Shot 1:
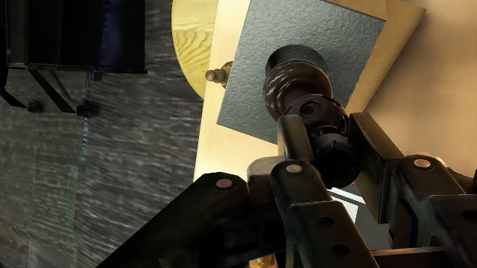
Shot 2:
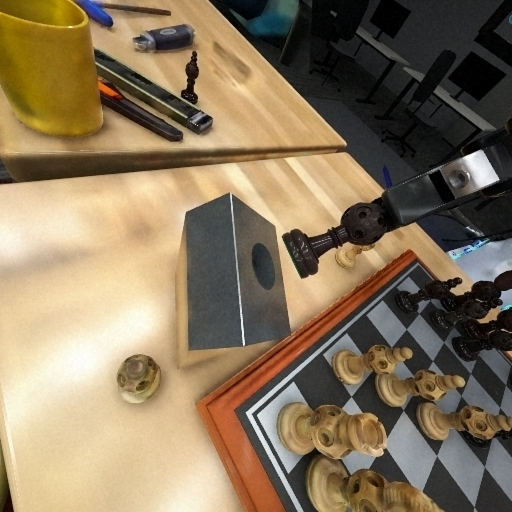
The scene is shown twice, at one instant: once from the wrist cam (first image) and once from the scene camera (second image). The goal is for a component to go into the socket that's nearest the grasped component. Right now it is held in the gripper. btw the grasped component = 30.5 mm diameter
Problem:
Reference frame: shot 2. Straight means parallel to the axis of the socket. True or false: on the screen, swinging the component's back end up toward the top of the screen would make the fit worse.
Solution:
True

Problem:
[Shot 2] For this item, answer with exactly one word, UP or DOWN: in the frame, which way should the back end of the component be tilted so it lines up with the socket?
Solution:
DOWN

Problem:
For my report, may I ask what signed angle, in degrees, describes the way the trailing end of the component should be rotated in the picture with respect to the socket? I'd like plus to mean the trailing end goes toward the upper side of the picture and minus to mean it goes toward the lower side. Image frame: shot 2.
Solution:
-10°

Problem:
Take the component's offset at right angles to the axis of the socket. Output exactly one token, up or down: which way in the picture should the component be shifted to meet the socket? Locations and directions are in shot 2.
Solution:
down

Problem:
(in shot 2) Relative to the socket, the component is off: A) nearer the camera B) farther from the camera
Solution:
B

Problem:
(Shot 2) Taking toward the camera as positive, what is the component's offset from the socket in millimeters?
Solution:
-2 mm

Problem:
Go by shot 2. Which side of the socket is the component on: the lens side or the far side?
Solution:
the far side

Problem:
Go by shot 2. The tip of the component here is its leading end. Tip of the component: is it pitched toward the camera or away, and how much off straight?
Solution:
Toward, 16°
